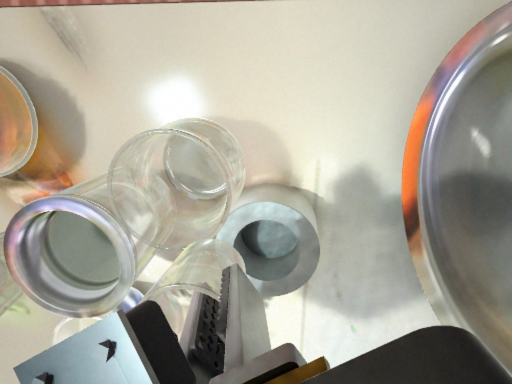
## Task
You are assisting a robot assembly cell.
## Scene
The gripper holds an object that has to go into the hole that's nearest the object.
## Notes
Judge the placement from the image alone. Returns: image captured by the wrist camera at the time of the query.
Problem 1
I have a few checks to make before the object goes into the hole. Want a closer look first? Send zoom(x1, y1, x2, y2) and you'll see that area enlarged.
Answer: zoom(130, 140, 360, 370)
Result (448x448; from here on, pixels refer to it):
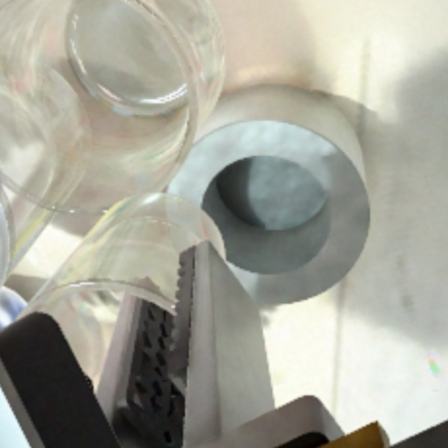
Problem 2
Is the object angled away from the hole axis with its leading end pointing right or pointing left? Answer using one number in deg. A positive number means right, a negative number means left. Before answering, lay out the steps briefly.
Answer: Leading end at [160, 249]
20 mm back along its center line: [145, 287]
If it were straight, that would be at [143, 287]
The difference has a component of 2.4 px right
At about 3.79 px/mm, that's 2.4 / 3.79 = 0.6 mm
Its rear end leans asin(0.6 / 20) = 2° that way, so its leading end points left
Final answer: -2
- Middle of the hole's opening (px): [265, 216]
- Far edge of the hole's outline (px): [247, 271]
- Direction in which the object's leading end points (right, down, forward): [0.07, -0.30, 0.95]
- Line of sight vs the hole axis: 27°
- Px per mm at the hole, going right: 2.9
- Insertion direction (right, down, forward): [0.10, -0.29, 0.95]
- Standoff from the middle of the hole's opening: 39.2 mm
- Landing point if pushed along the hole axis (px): [185, 193]
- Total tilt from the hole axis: 2°
